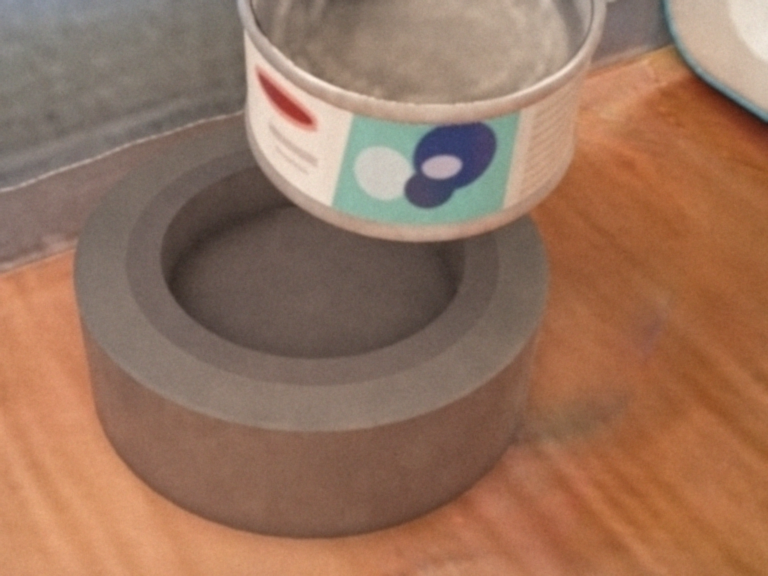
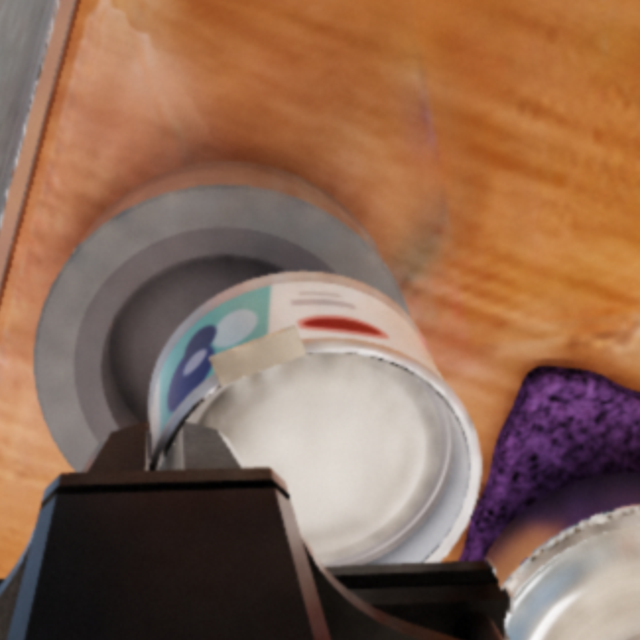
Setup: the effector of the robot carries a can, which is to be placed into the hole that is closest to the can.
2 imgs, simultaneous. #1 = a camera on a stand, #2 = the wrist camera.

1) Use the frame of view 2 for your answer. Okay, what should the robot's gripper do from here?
Swing the can's rear end 5.3° left and 7.4° to the near side, pivoting on its leading end. Shift the can 17 mm left and 10 mm to the far side. Then push it straight in.
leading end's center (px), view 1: (410, 119)
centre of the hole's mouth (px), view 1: (314, 249)
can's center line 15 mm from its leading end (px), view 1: (415, 61)
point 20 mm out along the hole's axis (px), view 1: (315, 177)
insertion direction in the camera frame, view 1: [-0.05, 0.74, 0.67]
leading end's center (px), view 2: (292, 400)
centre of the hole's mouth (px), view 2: (224, 373)
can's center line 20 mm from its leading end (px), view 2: (306, 453)
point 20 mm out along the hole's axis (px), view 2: (222, 406)
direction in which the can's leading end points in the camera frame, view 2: [-0.08, -0.39, 0.92]
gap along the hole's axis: 38 mm
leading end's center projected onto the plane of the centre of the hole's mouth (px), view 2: (285, 339)
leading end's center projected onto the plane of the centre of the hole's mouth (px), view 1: (399, 260)
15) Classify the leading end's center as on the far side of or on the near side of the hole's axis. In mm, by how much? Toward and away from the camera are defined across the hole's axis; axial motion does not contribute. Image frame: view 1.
near side, 2 mm
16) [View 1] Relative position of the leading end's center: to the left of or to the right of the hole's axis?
right
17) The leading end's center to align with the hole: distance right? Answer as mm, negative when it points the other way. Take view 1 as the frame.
-19
